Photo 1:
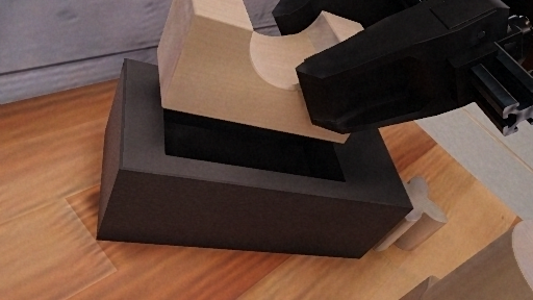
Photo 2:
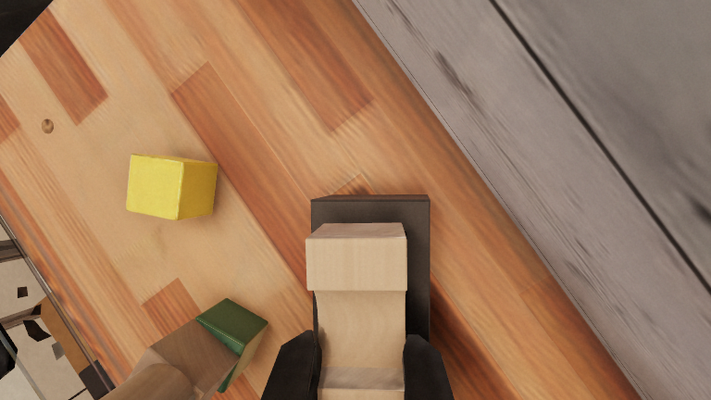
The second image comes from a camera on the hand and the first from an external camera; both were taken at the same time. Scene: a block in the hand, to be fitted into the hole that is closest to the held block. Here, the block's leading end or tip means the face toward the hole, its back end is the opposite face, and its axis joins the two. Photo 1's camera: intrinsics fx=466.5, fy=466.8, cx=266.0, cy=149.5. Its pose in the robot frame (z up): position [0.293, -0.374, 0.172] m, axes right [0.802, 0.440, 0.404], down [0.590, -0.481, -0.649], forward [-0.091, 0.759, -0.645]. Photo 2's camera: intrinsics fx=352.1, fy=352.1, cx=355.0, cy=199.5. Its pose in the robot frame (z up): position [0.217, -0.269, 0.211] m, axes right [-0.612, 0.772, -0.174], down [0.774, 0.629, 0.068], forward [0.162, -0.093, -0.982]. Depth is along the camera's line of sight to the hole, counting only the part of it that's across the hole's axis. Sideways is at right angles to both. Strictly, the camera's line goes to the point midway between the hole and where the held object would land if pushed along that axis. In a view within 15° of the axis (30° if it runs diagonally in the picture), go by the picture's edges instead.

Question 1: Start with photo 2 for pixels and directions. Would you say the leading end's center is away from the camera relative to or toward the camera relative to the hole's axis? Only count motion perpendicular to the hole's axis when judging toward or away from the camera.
toward

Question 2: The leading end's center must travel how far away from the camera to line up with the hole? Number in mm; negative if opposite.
+6.9

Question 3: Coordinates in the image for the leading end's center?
(364, 303)

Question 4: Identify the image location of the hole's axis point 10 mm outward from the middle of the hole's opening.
(363, 317)

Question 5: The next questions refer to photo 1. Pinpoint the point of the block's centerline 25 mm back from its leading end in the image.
(284, 31)

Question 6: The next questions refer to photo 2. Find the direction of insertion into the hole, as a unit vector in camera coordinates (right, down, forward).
[0.17, -0.07, 0.98]

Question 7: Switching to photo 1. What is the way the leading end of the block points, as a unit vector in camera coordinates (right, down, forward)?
[-0.40, 0.71, 0.58]

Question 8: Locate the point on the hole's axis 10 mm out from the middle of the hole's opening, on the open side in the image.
(267, 112)

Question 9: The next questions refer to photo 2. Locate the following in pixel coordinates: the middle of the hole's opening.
(367, 307)

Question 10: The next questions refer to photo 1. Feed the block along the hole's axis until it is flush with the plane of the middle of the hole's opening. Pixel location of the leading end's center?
(236, 127)

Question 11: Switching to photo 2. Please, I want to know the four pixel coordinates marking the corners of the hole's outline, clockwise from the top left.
(327, 230), (406, 231), (407, 386), (329, 379)

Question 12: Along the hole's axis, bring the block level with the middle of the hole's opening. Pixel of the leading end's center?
(369, 291)

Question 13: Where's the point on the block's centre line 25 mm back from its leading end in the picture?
(358, 333)

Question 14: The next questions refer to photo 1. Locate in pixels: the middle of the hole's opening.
(255, 133)

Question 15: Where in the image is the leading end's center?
(251, 98)

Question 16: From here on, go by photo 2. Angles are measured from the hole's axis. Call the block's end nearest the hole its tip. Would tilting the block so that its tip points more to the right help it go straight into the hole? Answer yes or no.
yes

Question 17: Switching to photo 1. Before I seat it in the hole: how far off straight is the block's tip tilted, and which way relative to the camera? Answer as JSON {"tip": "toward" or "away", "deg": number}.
{"tip": "toward", "deg": 5}

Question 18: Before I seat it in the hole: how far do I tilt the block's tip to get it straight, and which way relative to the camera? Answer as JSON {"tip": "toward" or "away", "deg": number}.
{"tip": "away", "deg": 5}
